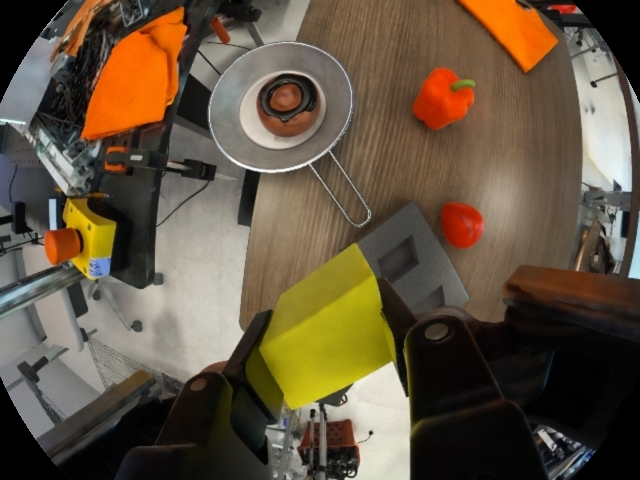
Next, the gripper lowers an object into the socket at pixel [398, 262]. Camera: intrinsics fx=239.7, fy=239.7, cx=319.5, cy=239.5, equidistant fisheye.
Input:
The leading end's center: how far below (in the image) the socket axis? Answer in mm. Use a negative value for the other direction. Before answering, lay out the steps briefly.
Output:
Leading end at (326, 299), socket at (398, 262)
Gap along the axis ≈ 115.1 mm
Pushed straight in, it lands at (326, 247)
Its miss has a component of 14.8 px up in the image
Scale that way ≈ 1.08 px/mm
Offset = 14.8 / 1.08 = 13.7 mm
Answer: -13.7

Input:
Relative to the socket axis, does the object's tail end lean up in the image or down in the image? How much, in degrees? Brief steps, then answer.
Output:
Leading end at (326, 299)
30 mm back along its center line: (326, 338)
If it were straight, that would be at (326, 336)
The difference has a component of 1.9 px down in the image
At about 2.62 px/mm, that's 1.9 / 2.62 = 0.7 mm
Its tail end leans asin(0.7 / 30) = 1° that way, so its leading end points up in the image
Answer: down, 1 deg

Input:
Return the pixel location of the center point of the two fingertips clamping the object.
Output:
(327, 319)

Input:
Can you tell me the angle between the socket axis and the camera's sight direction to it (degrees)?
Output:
22 deg

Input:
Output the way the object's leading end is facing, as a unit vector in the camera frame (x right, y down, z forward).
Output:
[0.03, -0.19, 0.98]
